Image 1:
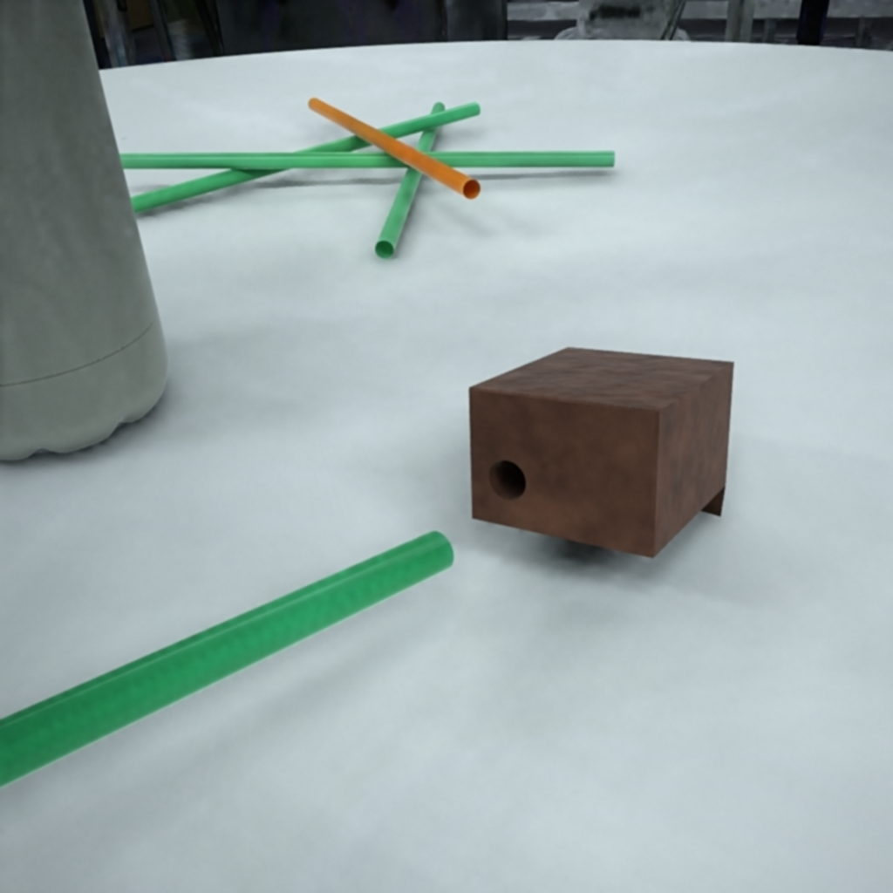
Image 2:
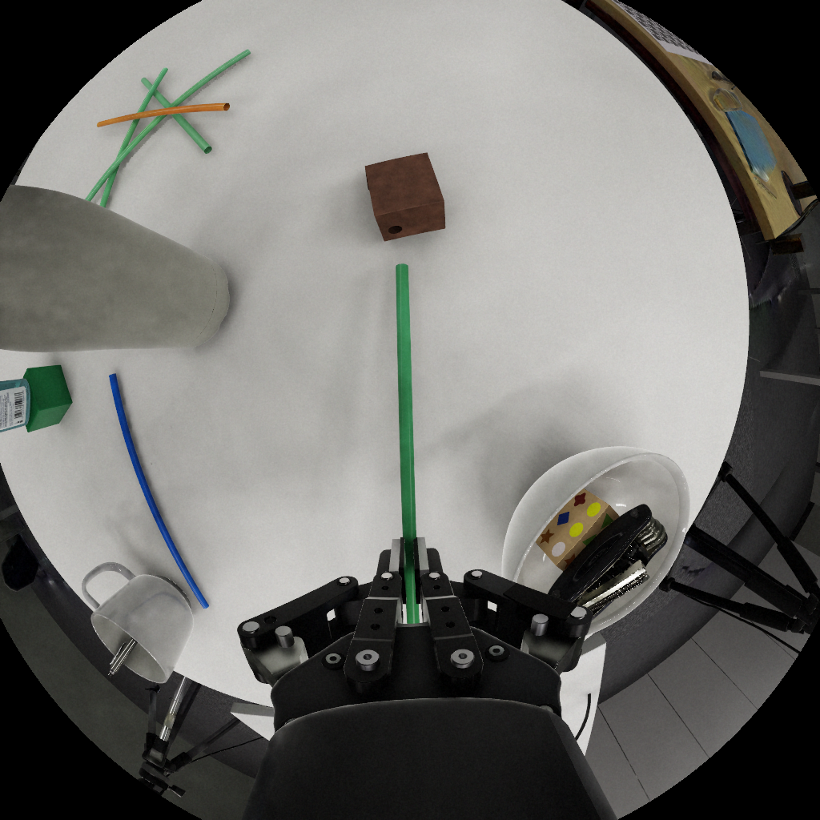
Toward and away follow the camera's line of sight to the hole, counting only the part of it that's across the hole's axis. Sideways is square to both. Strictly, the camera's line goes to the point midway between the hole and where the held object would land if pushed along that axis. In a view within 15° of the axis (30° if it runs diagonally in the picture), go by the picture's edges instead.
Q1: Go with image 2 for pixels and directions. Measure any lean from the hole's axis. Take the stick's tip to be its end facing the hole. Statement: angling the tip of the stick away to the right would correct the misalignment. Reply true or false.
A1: false
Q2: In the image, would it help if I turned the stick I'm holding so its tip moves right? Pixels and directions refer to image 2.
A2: No
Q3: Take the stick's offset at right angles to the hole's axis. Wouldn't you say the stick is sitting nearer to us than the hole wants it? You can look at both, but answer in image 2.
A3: No
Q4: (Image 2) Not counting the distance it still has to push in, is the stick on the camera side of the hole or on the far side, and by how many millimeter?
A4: On the far side, 6.5 mm.
